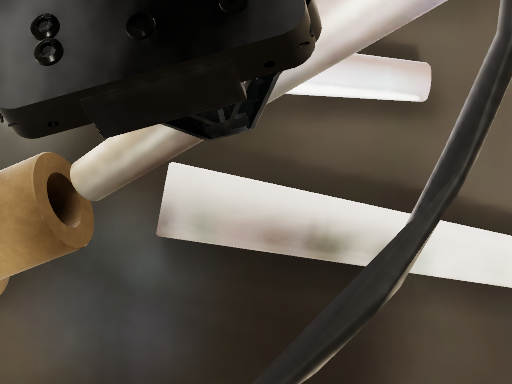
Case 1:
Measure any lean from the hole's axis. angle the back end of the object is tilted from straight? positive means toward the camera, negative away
+7°
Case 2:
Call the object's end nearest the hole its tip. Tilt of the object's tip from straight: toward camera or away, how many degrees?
Away, 7°
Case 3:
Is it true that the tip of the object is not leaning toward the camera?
Yes
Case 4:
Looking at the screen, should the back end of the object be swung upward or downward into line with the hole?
downward
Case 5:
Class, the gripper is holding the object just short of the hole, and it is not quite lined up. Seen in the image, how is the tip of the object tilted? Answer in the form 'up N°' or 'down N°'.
down 9°
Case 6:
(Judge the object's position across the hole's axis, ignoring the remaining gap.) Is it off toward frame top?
Yes
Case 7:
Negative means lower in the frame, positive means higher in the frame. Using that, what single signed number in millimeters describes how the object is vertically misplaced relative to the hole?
+2 mm
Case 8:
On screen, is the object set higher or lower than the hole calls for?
higher
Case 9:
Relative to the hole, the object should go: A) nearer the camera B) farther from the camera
A
